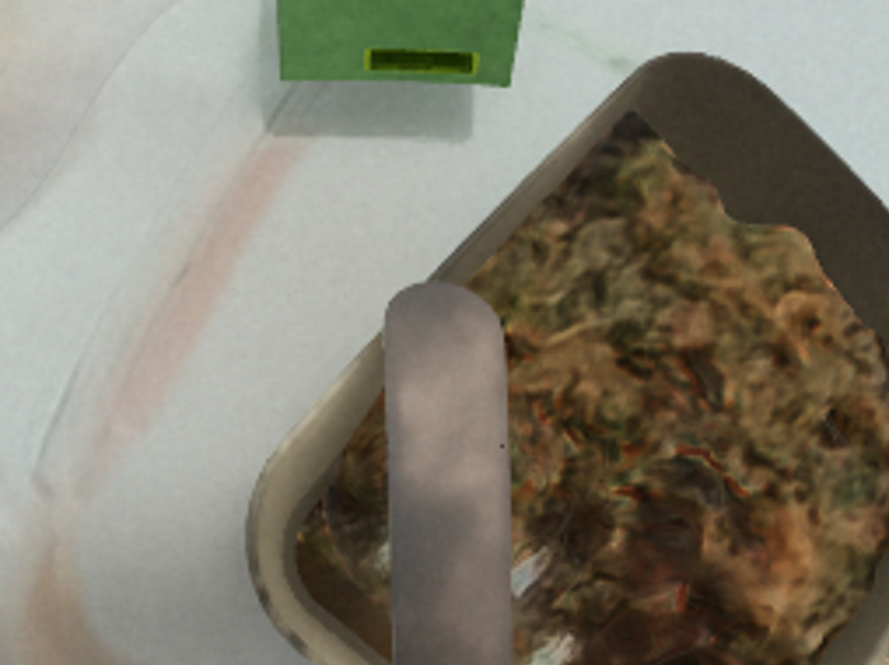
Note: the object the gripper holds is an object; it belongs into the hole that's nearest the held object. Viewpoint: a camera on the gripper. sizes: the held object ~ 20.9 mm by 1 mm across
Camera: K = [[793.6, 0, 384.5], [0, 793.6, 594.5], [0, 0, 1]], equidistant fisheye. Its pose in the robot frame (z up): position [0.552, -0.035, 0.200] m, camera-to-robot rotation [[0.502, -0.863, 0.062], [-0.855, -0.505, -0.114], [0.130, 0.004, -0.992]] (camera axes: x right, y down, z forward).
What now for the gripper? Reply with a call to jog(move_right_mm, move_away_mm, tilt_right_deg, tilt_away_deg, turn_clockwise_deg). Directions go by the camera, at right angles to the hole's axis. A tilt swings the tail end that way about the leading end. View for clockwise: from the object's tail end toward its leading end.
jog(2.7, -2.9, 4, -6, -7)
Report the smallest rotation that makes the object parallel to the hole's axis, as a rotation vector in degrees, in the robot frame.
[-2, 6, 2]
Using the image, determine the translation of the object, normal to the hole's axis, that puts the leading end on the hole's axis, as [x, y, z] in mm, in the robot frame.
[2.2, -0.8, 3.2]
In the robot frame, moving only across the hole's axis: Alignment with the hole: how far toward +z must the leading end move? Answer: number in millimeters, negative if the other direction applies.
3.2
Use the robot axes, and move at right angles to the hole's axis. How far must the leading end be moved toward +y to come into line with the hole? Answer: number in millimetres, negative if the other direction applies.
-0.8
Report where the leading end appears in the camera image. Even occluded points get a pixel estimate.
(442, 283)
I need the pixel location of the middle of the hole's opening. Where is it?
(421, 61)
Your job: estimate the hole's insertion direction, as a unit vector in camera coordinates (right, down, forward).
[-0.04, -0.90, 0.44]
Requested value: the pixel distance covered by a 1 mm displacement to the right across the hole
4.0
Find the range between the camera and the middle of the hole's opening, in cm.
21.3 cm
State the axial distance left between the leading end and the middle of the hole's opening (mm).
85.1
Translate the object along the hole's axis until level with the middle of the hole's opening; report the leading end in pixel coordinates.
(412, 72)
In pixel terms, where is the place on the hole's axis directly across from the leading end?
(456, 269)
